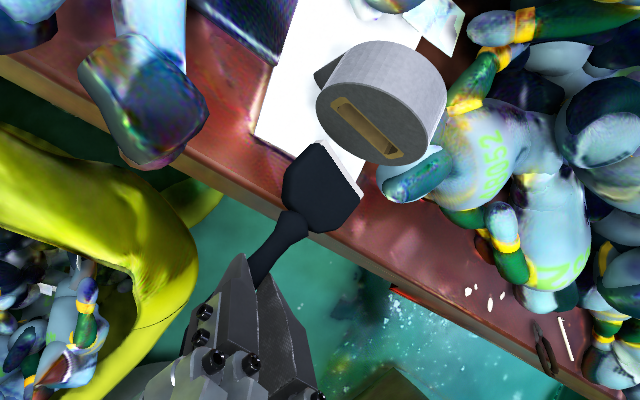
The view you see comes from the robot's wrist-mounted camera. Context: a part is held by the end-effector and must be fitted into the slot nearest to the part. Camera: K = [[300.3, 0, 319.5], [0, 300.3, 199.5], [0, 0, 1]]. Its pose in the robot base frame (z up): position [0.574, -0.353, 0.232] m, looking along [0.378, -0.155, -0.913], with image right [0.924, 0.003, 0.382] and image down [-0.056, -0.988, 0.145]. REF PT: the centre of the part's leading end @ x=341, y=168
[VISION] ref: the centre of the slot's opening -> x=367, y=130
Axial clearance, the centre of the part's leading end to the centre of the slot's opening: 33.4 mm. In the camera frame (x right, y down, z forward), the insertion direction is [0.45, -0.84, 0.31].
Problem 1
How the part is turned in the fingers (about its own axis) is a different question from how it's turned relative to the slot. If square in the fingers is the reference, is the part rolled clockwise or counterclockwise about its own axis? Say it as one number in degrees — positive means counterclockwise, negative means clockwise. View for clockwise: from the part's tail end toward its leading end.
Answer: -0.6

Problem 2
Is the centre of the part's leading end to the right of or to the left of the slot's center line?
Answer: Left

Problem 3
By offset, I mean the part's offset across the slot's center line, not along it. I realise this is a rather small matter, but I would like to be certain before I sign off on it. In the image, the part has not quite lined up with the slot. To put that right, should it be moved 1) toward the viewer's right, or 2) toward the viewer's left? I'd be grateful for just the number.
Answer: 1

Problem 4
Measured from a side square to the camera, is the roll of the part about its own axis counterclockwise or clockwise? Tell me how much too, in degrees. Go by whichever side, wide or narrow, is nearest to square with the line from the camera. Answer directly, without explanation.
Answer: Clockwise, 28.2°

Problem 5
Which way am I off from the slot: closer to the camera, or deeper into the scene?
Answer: Closer to the camera.

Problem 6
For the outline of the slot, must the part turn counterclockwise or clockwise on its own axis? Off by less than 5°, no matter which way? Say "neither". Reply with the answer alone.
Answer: Counterclockwise

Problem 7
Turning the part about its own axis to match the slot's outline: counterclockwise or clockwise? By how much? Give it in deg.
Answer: Counterclockwise, 8.8°

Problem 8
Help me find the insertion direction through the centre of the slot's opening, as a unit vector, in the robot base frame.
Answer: [0.58, 0.78, -0.23]

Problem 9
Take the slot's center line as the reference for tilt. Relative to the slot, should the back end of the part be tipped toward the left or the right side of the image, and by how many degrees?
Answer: Toward the right side, 11.8 degrees

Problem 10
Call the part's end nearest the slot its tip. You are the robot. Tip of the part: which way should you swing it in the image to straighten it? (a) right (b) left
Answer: b

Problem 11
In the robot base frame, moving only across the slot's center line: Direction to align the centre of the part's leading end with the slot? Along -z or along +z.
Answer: -z

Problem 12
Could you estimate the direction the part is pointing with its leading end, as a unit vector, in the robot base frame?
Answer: [0.74, 0.66, -0.16]
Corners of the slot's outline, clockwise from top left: x=335, y=108, x=347, y=101, x=399, y=151, x=385, y=155
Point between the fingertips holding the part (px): x=251, y=265
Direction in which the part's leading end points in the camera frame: [0.62, -0.71, 0.33]
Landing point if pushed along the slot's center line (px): x=365, y=123
